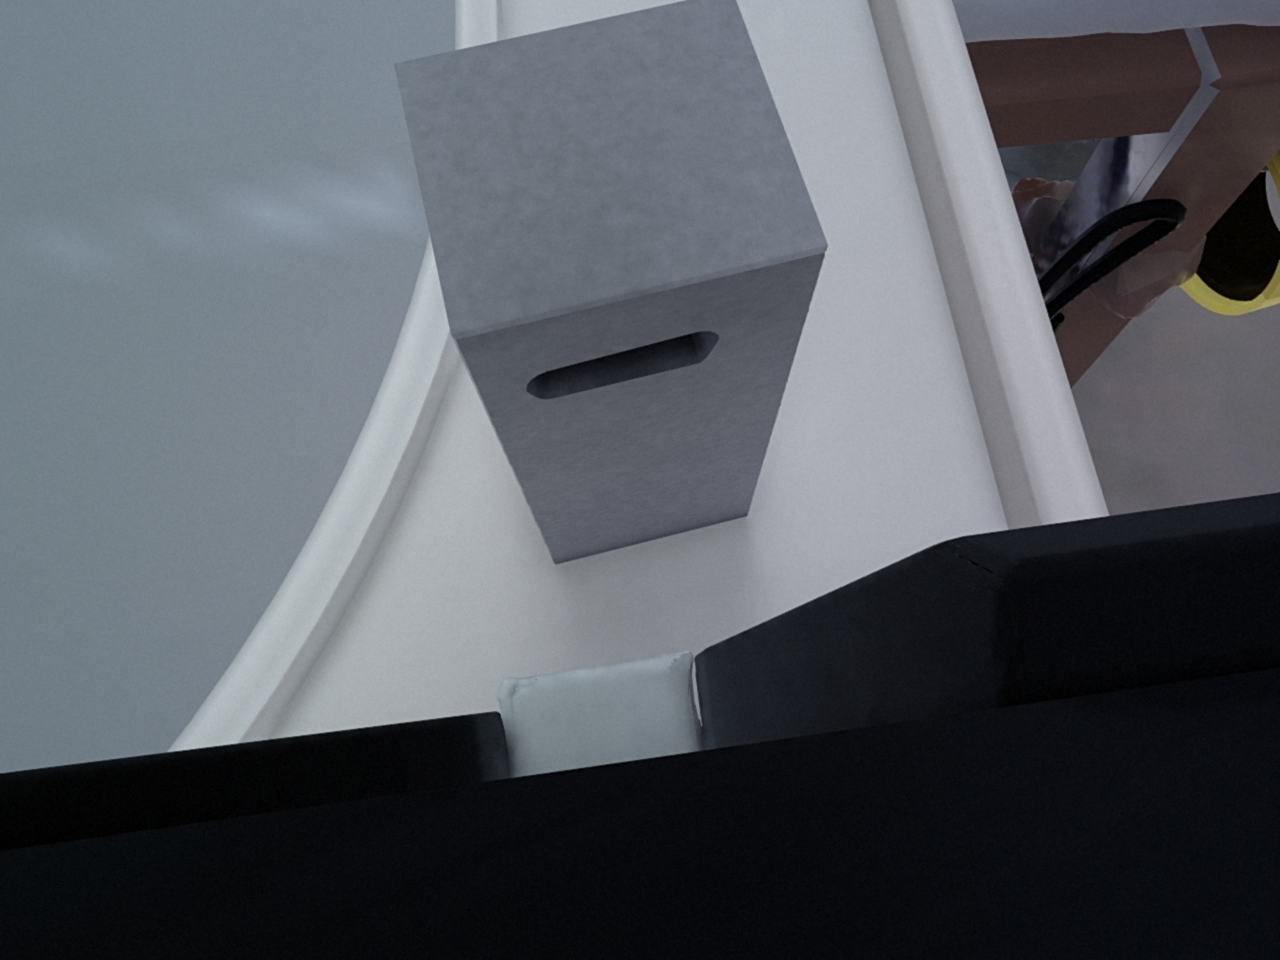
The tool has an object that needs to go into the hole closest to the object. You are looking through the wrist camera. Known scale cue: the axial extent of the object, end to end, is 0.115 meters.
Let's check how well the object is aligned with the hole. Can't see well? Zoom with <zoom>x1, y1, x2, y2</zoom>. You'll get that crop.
<zoom>130, 170, 790, 830</zoom>
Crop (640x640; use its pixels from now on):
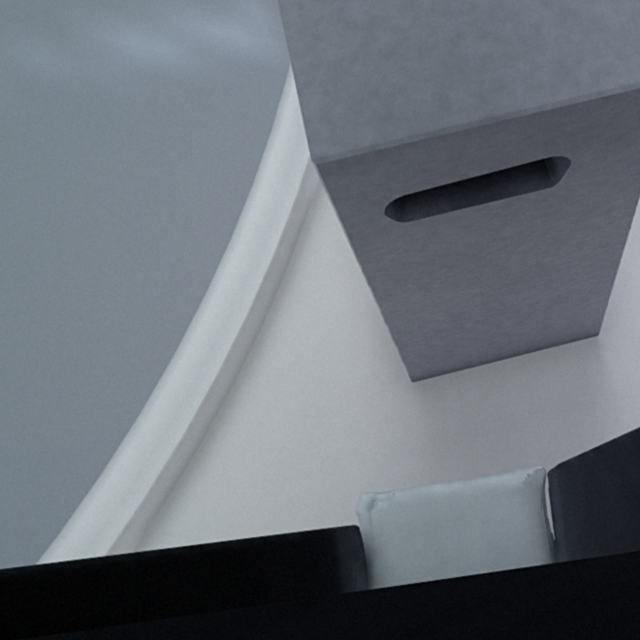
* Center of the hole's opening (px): [477, 190]
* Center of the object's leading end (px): [449, 477]
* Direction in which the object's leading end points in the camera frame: [-0.13, -0.91, 0.40]
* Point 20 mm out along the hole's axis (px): [518, 337]
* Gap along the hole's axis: 33.7 mm
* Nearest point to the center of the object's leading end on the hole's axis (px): [549, 447]
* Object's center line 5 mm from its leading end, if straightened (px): [459, 520]
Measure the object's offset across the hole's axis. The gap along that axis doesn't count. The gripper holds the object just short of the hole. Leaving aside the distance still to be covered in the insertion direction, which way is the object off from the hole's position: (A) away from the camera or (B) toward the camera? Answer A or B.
A
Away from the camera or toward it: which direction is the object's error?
Away from the camera.
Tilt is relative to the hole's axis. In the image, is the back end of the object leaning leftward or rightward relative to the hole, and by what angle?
Leftward, 6°
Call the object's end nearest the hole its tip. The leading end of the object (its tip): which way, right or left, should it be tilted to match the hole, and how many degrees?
Left, 6°
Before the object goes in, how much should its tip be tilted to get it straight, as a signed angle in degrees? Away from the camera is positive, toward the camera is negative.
-4°
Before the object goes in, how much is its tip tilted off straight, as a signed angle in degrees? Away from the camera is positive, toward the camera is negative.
+4°
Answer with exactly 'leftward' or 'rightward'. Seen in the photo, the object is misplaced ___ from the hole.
leftward
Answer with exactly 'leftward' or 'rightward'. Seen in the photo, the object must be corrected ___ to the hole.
rightward
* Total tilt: 8°
